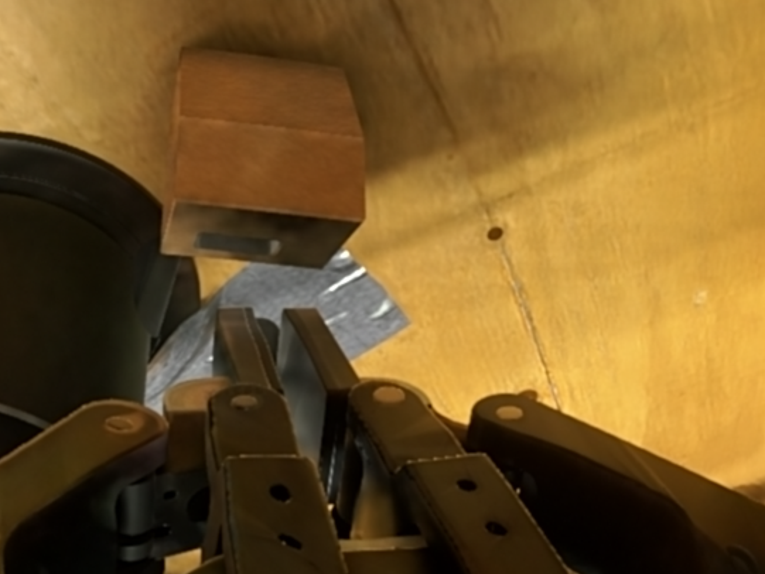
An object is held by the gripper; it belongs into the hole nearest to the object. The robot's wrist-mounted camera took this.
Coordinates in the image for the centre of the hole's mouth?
[238, 244]
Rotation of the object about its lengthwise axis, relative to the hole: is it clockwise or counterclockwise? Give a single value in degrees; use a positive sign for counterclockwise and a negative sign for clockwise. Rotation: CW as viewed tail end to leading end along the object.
-9
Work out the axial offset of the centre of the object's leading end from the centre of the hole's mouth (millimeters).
14.0 mm
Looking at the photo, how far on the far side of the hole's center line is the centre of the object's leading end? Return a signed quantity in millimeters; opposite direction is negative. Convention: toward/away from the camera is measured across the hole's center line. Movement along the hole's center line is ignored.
5.7
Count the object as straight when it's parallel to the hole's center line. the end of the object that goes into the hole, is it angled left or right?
left
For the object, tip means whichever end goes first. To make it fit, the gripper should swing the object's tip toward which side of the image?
Right
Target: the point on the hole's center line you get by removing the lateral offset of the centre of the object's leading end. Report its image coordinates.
[234, 310]
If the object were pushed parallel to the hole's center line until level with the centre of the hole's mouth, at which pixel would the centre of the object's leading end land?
[259, 254]
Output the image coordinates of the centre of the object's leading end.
[257, 319]
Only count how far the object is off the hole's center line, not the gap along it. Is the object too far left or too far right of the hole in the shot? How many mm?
Right, 4.6 mm
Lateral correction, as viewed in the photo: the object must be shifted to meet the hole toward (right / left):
Left
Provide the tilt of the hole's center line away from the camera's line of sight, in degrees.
70°
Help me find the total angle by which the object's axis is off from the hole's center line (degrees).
5°
